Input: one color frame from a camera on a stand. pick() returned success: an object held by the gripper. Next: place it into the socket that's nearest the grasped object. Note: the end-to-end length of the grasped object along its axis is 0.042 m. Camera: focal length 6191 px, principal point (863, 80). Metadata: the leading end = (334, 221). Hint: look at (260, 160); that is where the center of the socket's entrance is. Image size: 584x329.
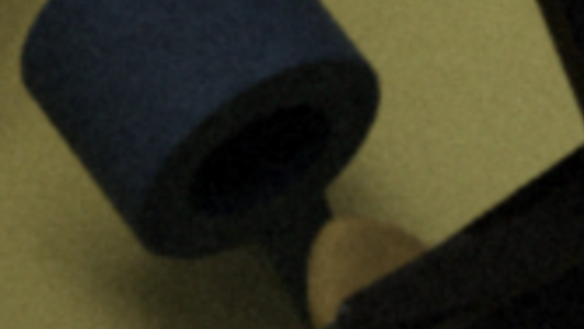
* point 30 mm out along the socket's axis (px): (375, 311)
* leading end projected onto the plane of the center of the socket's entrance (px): (271, 138)
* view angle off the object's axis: 65°
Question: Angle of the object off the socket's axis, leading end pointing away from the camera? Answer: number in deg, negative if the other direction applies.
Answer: -1
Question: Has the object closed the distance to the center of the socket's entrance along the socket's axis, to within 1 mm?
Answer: no
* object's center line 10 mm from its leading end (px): (368, 276)
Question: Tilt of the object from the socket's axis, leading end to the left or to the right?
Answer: right
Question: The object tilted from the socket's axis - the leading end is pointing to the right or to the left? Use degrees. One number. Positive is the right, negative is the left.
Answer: 5
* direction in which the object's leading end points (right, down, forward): [-0.52, -0.76, 0.40]
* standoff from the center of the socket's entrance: 16.6 mm
